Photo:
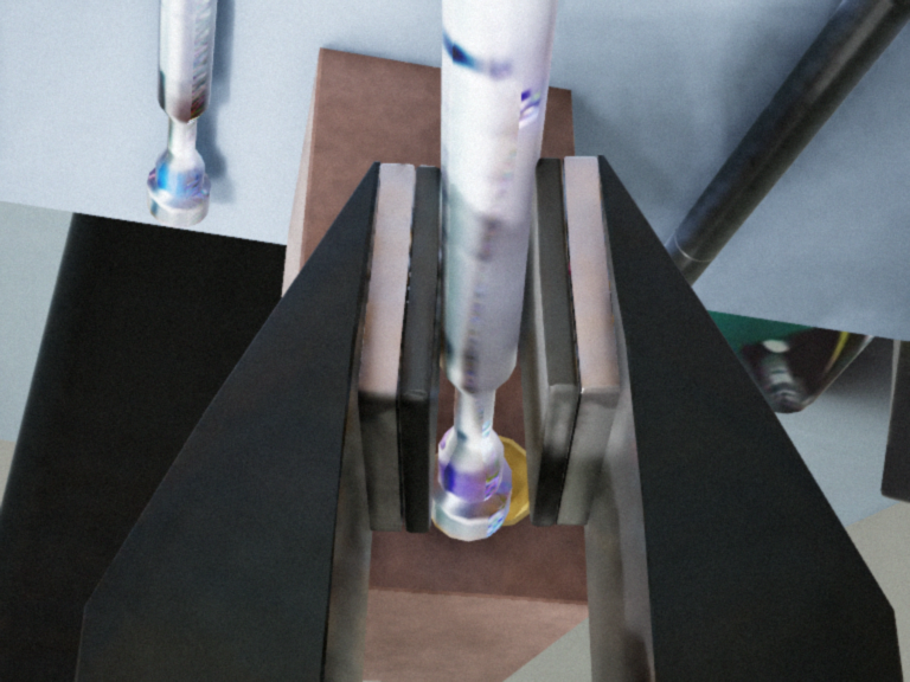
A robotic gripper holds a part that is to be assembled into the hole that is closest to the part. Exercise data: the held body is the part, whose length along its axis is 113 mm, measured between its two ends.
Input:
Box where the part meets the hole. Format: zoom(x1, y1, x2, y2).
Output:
zoom(240, 222, 700, 682)
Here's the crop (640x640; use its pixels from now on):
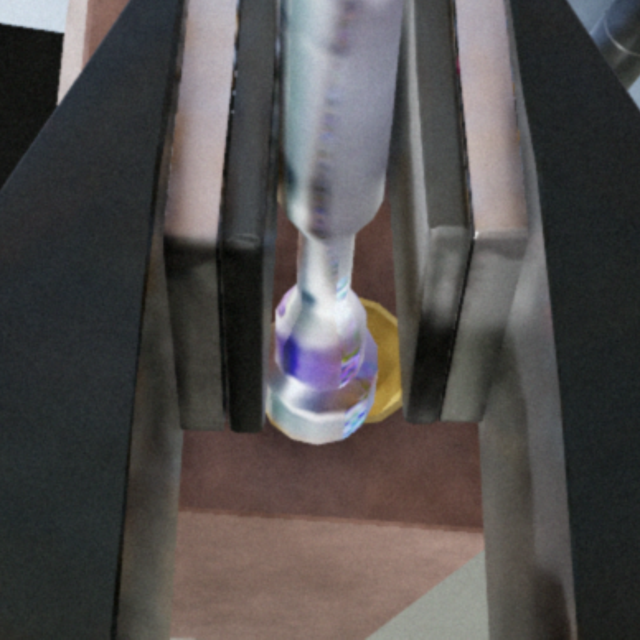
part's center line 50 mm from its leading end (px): (334, 54)
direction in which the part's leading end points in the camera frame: [-0.01, 0.55, 0.83]
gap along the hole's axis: 14.1 mm
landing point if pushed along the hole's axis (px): (283, 439)
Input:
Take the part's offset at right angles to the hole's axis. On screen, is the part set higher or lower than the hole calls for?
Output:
lower
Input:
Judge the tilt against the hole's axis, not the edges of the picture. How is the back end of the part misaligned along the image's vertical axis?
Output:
Tilted up
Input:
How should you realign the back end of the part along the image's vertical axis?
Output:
Tilt it down
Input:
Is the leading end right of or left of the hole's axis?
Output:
left
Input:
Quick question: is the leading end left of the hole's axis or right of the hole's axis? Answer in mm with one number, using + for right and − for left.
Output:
-7.0
